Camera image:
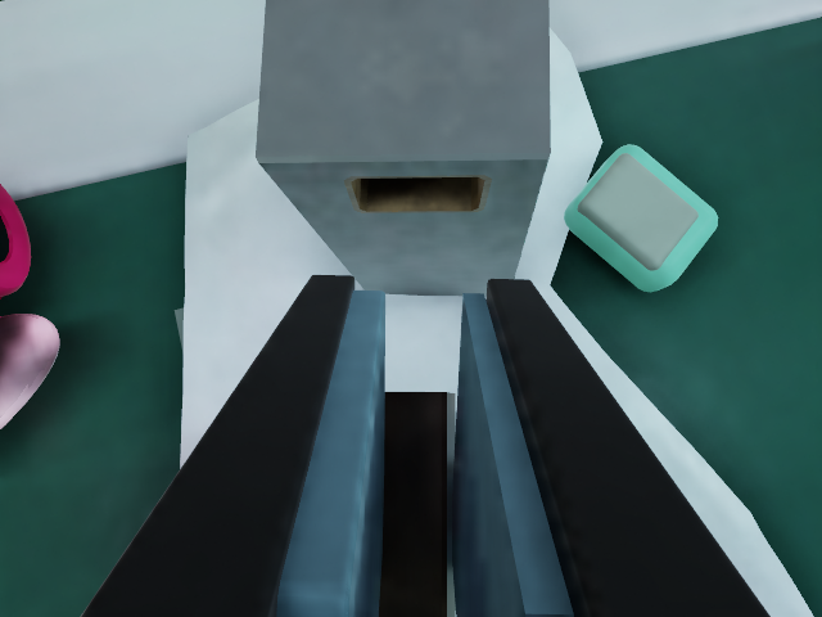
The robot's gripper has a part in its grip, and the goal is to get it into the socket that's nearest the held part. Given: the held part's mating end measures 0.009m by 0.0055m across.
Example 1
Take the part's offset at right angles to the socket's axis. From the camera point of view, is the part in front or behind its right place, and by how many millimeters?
Behind, 3.5 mm
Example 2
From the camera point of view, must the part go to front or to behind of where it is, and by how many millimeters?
To front, 3.5 mm
